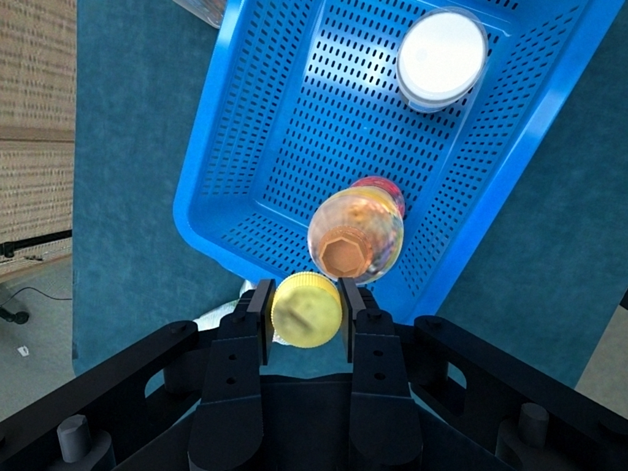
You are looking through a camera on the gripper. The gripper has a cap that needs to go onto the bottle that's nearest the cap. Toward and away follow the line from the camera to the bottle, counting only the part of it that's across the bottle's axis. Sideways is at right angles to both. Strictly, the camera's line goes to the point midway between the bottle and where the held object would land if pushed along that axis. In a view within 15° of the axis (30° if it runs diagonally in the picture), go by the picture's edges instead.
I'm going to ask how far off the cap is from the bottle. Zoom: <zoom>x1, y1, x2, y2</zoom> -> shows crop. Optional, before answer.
<zoom>210, 200, 390, 380</zoom>
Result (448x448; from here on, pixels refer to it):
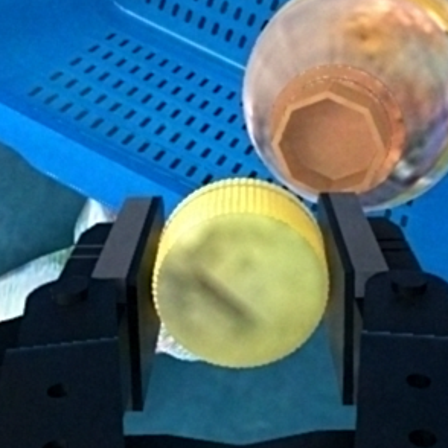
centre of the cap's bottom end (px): (241,256)
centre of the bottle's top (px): (326,147)
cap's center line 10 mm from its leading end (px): (242,281)
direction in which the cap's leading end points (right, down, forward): [-0.03, -0.23, 0.97]
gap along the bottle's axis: 35.9 mm
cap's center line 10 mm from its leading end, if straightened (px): (226,280)
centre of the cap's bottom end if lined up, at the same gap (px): (294,206)
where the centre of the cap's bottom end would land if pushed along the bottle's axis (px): (282,189)
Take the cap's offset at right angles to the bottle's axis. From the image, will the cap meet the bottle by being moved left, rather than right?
No
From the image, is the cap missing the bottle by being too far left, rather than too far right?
Yes
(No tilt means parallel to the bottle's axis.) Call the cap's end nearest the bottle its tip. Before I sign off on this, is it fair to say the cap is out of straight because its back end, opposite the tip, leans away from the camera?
No
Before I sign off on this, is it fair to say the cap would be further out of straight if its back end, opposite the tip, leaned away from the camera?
No
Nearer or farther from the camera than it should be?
farther
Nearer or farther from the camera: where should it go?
nearer
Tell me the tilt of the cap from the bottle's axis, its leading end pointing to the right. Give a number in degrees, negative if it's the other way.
-14
